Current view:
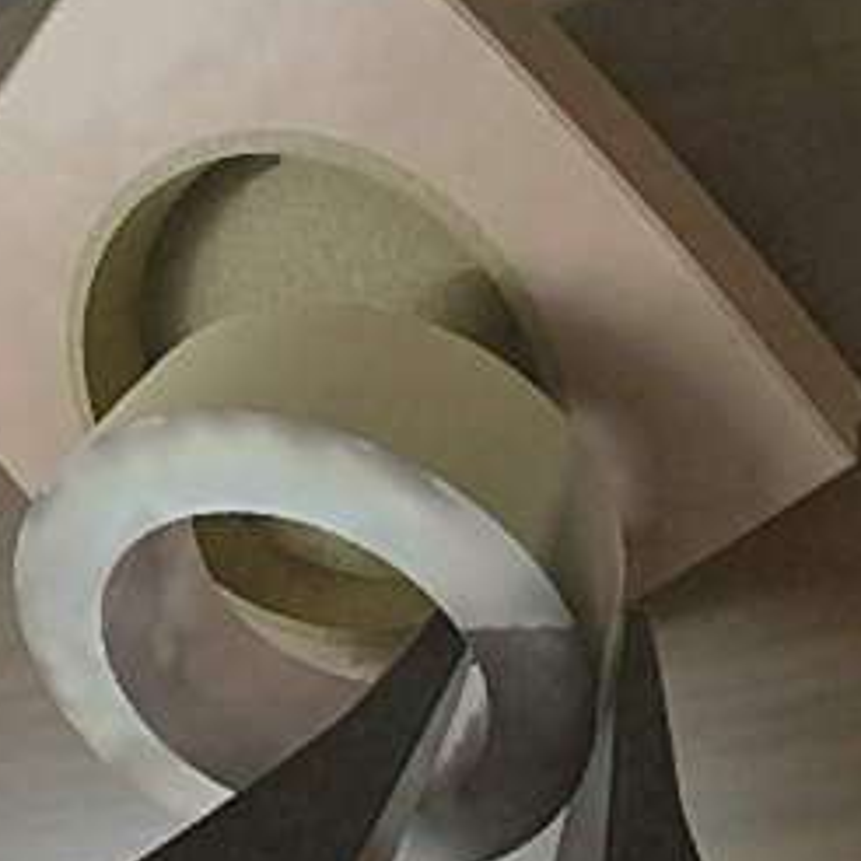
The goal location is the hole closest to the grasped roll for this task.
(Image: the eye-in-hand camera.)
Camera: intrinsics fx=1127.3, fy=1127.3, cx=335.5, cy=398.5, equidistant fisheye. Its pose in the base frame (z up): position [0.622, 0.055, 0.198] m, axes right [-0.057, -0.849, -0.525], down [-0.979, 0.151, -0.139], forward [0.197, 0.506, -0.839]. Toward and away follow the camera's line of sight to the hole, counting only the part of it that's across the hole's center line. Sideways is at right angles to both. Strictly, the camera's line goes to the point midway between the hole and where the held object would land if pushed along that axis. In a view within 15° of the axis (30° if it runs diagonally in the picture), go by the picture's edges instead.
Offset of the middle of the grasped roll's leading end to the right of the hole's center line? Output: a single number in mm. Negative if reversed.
19.0

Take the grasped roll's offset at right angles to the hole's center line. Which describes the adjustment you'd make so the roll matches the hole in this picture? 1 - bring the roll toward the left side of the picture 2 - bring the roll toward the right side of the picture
1

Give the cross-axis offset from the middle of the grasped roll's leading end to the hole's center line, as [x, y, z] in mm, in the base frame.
[13.1, 11.4, 7.9]

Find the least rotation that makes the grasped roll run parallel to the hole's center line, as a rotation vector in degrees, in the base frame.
[-4, 6, -3]

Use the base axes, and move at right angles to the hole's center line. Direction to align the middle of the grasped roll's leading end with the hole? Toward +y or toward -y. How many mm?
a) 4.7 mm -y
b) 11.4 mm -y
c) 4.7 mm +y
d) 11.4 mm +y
d

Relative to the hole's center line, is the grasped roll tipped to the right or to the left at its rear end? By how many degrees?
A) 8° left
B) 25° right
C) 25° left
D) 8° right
D

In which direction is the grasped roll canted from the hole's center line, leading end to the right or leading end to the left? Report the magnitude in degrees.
Left, 8°

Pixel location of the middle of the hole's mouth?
(293, 410)

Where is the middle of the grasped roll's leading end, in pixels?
(354, 549)

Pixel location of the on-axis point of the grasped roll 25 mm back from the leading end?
(288, 676)

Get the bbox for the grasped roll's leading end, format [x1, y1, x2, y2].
[114, 301, 624, 741]

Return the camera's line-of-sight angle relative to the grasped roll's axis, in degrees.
40°

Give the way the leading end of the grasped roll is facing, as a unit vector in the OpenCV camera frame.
[0.31, -0.47, 0.83]

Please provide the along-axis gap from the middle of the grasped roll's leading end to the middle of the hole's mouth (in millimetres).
14.6 mm

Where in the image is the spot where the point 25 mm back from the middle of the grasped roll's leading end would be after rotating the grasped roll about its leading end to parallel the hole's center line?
(264, 658)

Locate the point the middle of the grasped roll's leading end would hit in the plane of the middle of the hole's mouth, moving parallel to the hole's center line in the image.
(397, 498)

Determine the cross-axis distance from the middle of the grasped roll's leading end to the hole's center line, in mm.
19.1 mm
